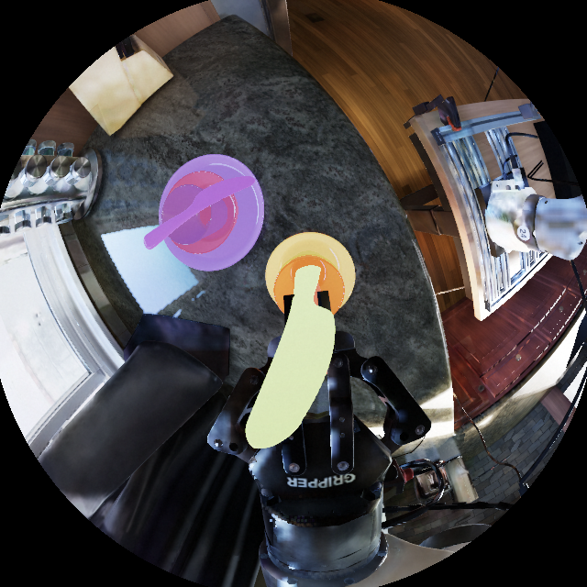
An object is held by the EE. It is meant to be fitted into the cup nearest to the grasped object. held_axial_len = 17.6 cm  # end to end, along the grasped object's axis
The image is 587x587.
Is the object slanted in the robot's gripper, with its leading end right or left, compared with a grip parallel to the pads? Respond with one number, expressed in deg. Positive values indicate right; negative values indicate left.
+3
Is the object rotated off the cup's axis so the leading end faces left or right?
Right
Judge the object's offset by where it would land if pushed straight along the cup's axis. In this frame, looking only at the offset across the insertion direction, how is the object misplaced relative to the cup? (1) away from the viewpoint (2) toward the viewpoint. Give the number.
2
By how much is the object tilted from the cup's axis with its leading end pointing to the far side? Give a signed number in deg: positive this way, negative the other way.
0
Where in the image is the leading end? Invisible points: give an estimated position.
[309, 267]
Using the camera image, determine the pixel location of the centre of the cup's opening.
[309, 292]
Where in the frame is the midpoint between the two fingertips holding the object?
[307, 298]
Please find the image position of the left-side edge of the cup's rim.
[275, 294]
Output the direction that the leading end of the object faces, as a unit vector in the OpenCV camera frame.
[0.11, -0.34, 0.93]
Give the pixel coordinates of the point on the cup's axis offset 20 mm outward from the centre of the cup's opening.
[309, 299]
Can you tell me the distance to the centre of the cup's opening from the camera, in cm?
22.4 cm
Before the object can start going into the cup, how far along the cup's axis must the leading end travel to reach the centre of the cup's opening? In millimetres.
Can't tell exactly at this size: probably 3 to 26 mm. A closer look would help.
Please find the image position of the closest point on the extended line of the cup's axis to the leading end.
[309, 296]
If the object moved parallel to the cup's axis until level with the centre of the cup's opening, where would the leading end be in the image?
[309, 264]
